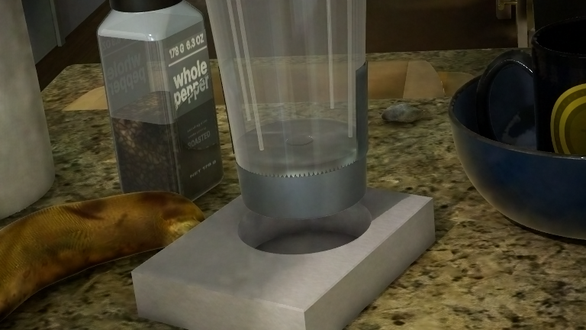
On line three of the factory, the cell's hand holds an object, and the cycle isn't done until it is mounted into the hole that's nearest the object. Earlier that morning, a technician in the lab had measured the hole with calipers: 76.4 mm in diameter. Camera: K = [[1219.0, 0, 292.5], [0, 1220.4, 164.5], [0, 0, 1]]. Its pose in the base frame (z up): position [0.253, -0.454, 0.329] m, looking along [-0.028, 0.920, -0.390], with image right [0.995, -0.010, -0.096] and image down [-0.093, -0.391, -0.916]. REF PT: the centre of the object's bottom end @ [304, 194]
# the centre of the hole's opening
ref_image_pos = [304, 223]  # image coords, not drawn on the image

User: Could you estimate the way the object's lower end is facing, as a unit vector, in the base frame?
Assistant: [-0.01, -0.01, -1.00]
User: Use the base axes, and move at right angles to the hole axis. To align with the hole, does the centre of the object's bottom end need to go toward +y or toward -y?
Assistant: -y
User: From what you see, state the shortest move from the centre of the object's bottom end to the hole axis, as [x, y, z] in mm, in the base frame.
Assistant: [-1.7, -4.4, 0.0]
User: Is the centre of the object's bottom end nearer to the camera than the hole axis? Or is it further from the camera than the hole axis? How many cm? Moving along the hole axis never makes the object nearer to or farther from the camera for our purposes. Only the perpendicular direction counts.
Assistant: Further, 0.44 cm
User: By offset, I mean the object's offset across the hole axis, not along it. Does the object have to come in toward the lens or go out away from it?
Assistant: in
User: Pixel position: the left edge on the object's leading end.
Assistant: [242, 200]
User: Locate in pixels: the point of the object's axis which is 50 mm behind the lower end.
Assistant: [296, 111]
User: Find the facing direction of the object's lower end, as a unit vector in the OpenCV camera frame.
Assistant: [0.09, 0.92, 0.38]
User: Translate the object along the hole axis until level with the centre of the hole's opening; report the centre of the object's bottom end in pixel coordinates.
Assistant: [307, 219]
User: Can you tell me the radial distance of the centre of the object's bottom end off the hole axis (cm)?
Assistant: 0.48 cm
